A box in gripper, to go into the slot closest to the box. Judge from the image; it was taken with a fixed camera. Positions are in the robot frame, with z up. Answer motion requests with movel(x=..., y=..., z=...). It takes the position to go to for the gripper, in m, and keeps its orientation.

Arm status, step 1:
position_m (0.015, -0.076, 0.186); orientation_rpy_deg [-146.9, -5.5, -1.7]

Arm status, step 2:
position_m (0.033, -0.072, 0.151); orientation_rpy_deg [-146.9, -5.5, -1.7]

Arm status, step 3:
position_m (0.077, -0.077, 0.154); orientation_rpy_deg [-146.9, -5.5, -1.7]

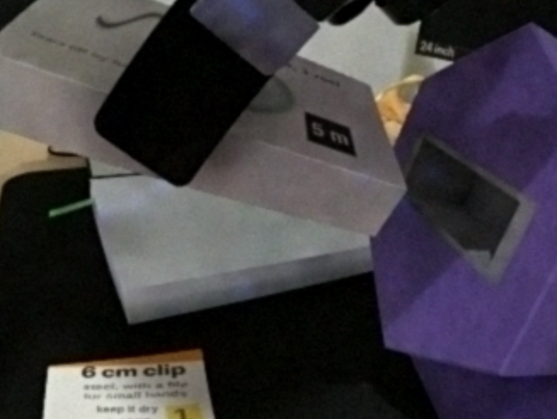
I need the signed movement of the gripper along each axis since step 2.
(0.044, -0.005, 0.003)

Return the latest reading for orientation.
[-146.9, -5.5, -1.7]
